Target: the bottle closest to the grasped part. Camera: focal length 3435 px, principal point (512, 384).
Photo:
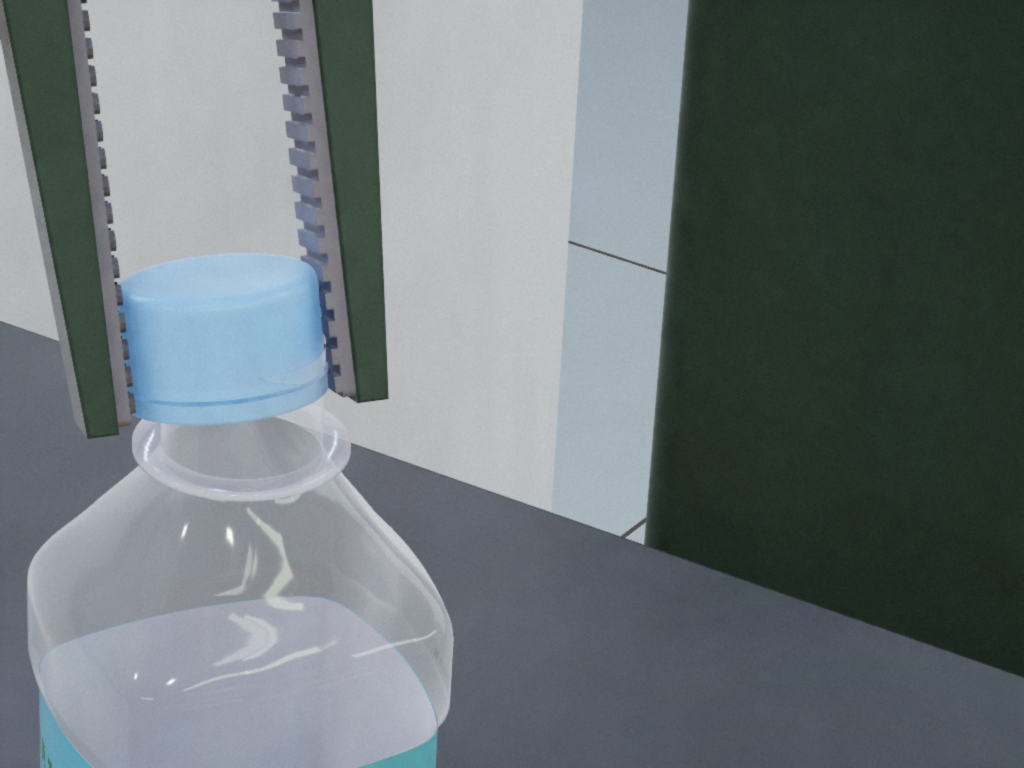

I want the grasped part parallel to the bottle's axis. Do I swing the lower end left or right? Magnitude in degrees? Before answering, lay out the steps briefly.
Lower end at (226, 395)
10 mm back along its center line: (220, 332)
If it were straight, that would be at (227, 337)
The difference has a component of 7.3 px left
At about 6.62 px/mm, that's 7.3 / 6.62 = 1.1 mm
Its upper end leans asin(1.1 / 10) = 6° that way, so its lower end points right
Final answer: left, 6°

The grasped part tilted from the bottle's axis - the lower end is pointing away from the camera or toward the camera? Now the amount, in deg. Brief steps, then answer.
If it were straight, the grasped part would be seen about 62° from end-on
It's seen about 74° from end-on
Its upper end leans 74 - 62 = 12° away from the camera, so its lower end points toward the camera
Final answer: toward, 12°

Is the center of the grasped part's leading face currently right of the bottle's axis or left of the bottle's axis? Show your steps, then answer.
Lower end at (226, 395), bottle at (241, 439)
Gap along the axis ≈ 7.3 mm
Pushed straight on, it lands at (226, 437)
Its miss has a component of 15.7 px left
Scale that way ≈ 6.53 px/mm
Offset = 15.7 / 6.53 = 2.4 mm
Final answer: left

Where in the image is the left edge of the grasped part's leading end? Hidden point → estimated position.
(123, 404)

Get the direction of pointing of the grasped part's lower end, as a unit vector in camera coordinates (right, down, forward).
[0.07, 0.96, 0.28]

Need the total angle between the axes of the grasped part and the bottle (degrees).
13°
